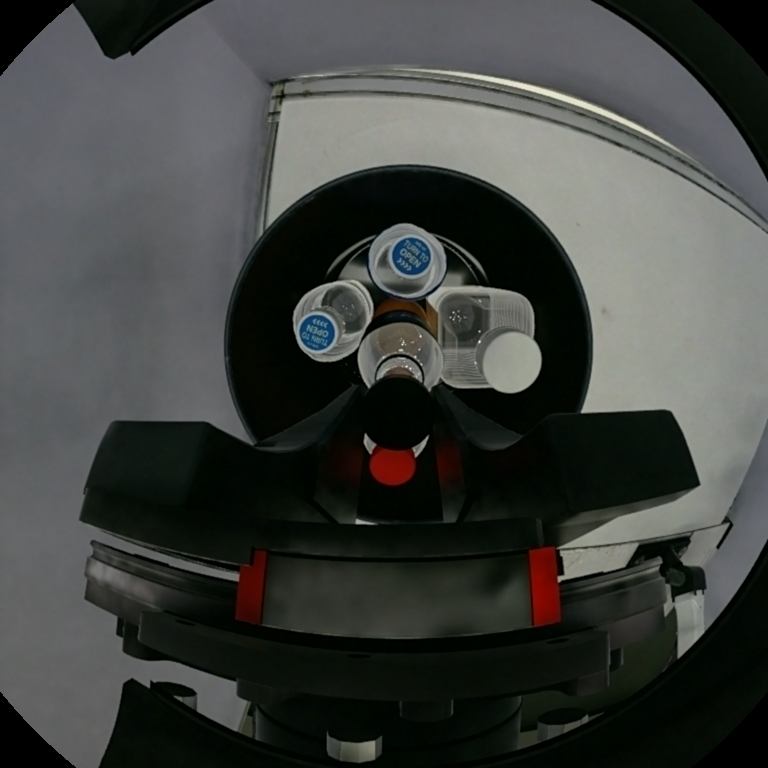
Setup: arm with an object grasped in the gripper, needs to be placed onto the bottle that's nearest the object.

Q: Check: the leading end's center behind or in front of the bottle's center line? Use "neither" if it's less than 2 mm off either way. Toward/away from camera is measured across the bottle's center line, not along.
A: In front
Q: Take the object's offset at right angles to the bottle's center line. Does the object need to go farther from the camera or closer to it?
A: Farther from the camera, by 7.5 mm.
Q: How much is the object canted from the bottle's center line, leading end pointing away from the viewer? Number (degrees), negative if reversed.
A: 10
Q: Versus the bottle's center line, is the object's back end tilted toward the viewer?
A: Yes
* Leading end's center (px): [397, 409]
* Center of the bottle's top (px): [398, 385]
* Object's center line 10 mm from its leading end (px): [397, 414]
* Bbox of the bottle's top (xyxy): [377, 364, 420, 404]
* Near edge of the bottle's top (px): [400, 364]
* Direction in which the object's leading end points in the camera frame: [0.06, -0.15, 0.99]
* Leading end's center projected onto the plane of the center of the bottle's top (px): [400, 372]
